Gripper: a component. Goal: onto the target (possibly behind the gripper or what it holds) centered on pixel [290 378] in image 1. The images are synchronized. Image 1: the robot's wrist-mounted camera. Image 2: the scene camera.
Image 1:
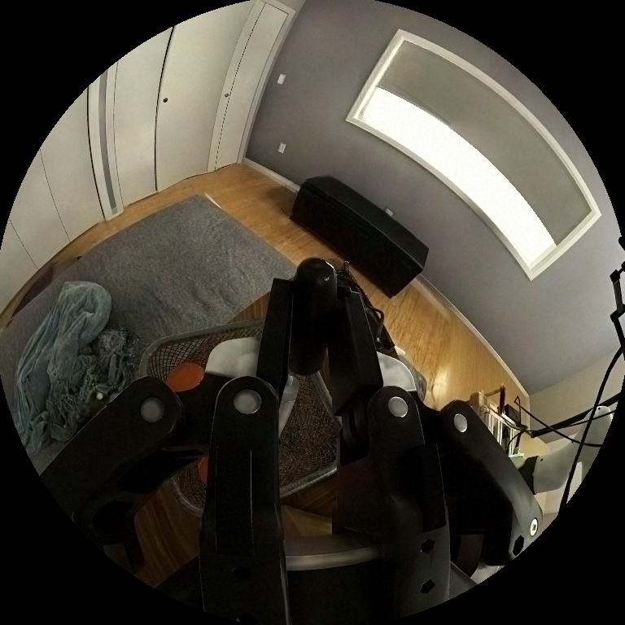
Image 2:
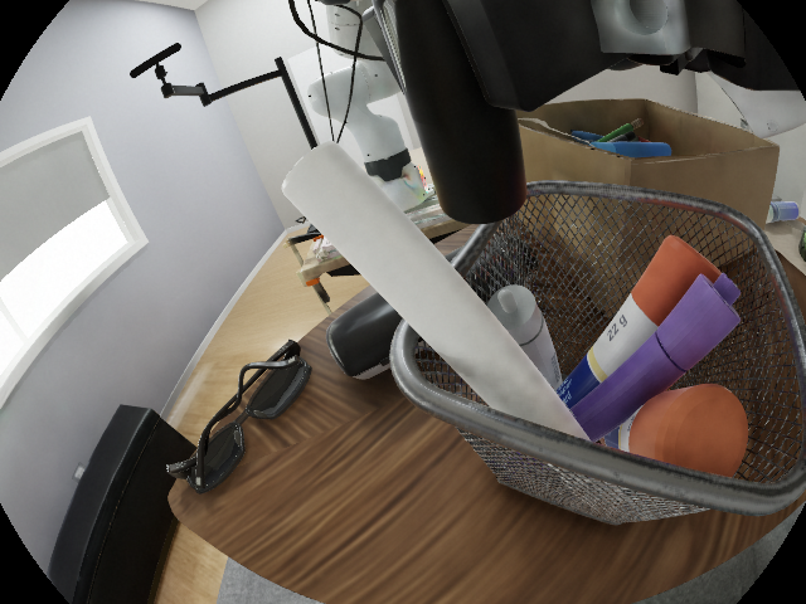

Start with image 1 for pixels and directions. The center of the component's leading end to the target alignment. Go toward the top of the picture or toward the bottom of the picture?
down
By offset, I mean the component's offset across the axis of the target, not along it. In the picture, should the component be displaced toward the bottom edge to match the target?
Yes
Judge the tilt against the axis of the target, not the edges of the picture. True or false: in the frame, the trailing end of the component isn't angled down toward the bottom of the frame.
True
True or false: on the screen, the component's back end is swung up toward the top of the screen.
True
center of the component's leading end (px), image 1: (304, 358)
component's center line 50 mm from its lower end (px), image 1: (317, 270)
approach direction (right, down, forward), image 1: [-0.31, 0.52, 0.80]
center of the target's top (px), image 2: (505, 291)
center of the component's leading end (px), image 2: (482, 194)
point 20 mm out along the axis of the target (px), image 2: (496, 223)
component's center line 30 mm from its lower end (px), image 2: (447, 52)
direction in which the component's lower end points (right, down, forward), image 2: [0.32, 0.53, 0.79]
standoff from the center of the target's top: 28.1 mm
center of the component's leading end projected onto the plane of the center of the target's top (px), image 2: (498, 295)
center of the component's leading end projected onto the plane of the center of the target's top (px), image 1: (290, 374)
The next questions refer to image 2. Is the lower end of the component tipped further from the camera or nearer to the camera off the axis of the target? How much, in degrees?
further, 16 degrees
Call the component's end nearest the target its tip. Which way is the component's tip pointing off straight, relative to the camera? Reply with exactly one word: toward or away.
away
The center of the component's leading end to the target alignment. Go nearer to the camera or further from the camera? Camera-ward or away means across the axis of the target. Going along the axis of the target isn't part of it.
further
